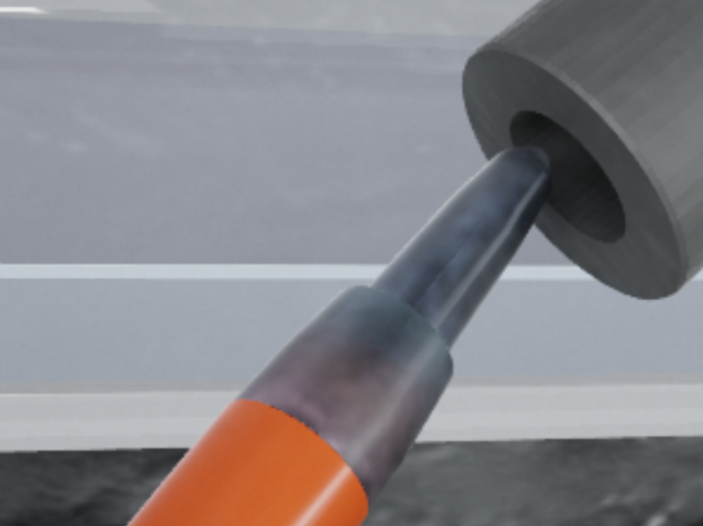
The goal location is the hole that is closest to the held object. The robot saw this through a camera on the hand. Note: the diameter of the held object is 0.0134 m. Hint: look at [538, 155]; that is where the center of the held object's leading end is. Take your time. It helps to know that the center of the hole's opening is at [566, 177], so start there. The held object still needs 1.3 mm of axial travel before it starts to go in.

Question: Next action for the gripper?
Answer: Tilt the held object's back end 10° up in the image and 13° farther from the camera, pivoting on its leading end. Shift the held object 0.0031 m down in the image and 0.0015 m farther from the camera. Then guide it straight in.
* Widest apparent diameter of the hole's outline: 163 px
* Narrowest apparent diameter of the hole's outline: 64 px
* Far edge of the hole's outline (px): [542, 196]
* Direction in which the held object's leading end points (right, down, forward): [0.53, -0.63, 0.57]
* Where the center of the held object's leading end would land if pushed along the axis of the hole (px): [549, 146]
